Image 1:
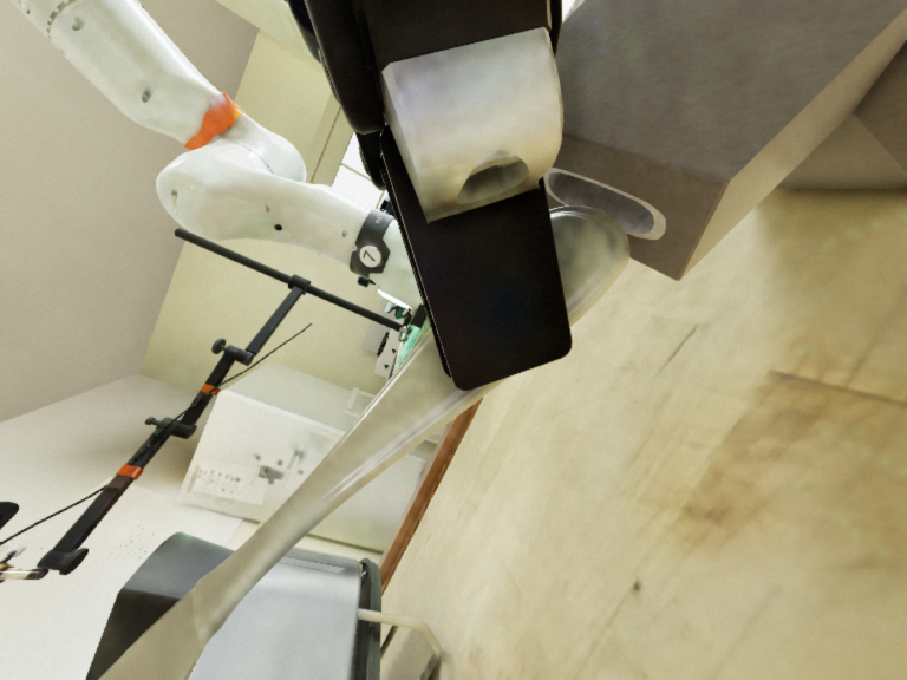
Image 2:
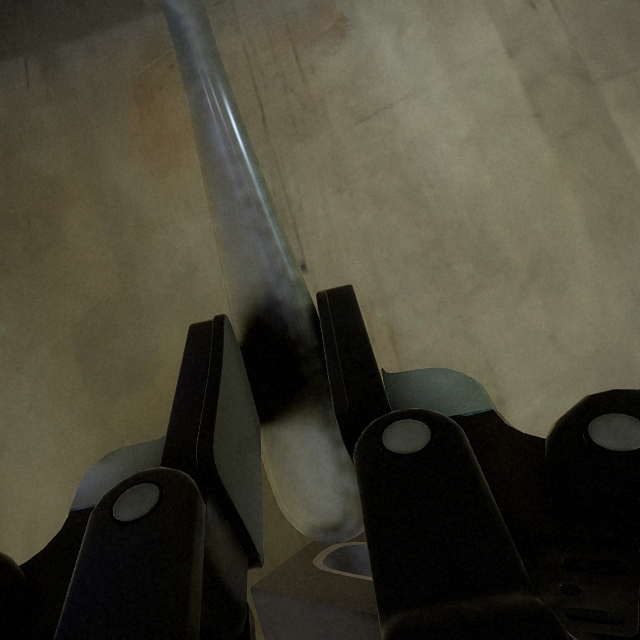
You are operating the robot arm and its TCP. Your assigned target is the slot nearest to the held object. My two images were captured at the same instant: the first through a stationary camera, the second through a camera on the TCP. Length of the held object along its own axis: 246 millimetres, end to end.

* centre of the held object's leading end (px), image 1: (601, 215)
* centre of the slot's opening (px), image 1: (595, 201)
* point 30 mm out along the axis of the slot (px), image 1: (500, 295)
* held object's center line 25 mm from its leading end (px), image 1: (513, 304)
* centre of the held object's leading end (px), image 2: (334, 540)
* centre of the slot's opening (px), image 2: (385, 561)
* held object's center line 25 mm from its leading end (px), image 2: (295, 404)
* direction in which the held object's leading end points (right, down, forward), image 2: [0.28, 0.96, 0.03]
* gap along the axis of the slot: 5.8 mm
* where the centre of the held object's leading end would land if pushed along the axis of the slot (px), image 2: (343, 570)
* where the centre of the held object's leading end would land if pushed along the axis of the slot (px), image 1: (621, 195)
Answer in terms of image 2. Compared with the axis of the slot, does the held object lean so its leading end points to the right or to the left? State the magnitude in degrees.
0.2° left
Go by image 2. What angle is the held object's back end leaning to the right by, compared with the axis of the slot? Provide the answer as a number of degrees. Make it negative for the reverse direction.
0.2
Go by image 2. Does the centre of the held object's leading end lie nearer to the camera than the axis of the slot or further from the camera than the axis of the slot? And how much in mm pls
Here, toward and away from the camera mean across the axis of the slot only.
1.4 mm further
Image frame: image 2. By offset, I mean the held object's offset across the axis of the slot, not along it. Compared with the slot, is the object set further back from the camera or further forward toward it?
Further back
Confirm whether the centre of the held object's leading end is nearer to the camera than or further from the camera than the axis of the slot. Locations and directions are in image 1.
nearer
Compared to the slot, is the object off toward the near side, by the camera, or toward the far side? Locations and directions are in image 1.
Toward the near side, 7.0 mm.
